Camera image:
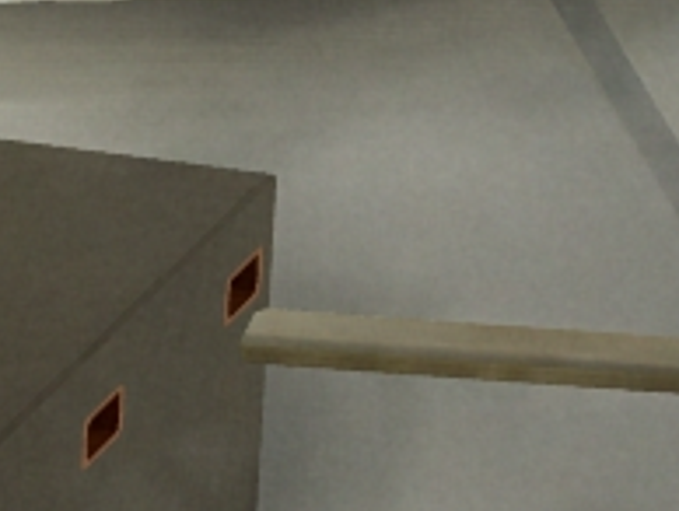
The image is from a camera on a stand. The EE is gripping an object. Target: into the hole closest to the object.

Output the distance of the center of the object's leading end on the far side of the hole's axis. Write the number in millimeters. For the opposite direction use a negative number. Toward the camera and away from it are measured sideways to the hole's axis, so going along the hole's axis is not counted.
-7
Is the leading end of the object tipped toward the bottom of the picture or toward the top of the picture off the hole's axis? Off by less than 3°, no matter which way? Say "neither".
down
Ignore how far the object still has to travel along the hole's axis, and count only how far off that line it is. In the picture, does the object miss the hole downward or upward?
It misses upward in the picture.
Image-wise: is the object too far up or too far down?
Too far up
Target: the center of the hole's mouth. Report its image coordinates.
x=103, y=426
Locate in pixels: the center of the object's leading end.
x=248, y=335
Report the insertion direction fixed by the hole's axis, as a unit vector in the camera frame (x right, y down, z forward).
[-0.94, -0.12, 0.31]
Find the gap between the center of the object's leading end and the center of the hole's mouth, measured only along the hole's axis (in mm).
10 mm
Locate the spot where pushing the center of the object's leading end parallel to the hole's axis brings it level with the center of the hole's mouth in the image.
x=85, y=313
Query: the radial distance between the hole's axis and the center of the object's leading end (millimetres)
10 mm
